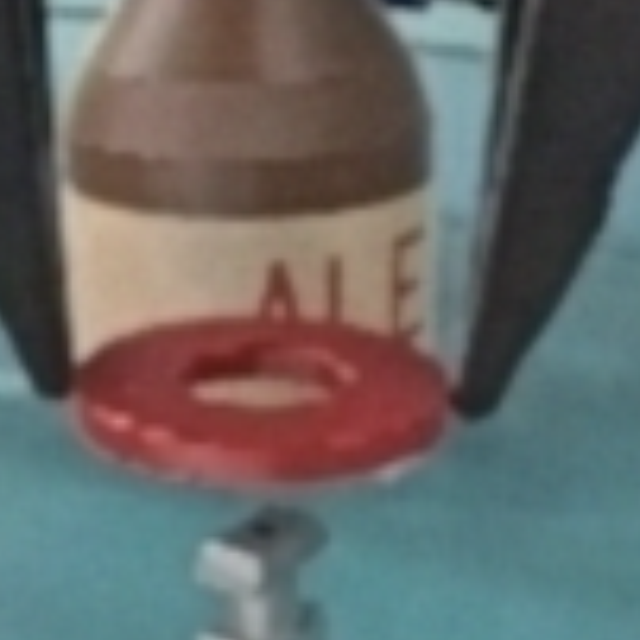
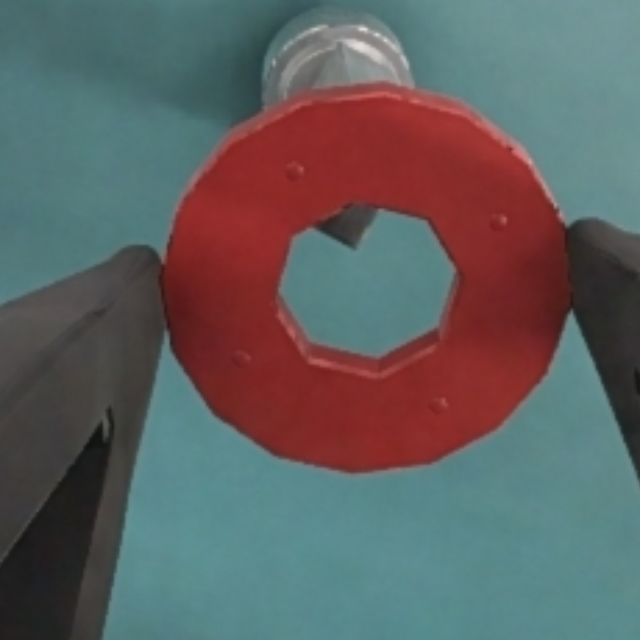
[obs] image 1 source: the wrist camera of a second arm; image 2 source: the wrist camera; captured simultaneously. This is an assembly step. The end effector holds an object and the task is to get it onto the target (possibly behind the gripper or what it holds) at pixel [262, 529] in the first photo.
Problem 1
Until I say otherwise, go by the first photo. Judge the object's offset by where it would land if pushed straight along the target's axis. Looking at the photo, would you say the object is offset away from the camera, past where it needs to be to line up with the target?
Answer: Yes
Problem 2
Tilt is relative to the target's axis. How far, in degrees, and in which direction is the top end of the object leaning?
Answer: 2.1° to the right
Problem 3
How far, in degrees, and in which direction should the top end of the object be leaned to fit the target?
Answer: 2.1° to the left
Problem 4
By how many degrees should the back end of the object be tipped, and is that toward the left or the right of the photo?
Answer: 2.1°, toward the left.
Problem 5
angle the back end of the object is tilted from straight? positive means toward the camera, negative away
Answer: -2.0°
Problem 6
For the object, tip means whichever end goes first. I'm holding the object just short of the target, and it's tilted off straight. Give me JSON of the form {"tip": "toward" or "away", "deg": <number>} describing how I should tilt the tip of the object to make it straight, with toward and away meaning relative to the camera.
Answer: {"tip": "away", "deg": 2.0}
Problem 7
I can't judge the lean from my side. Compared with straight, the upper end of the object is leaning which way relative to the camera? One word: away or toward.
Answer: away
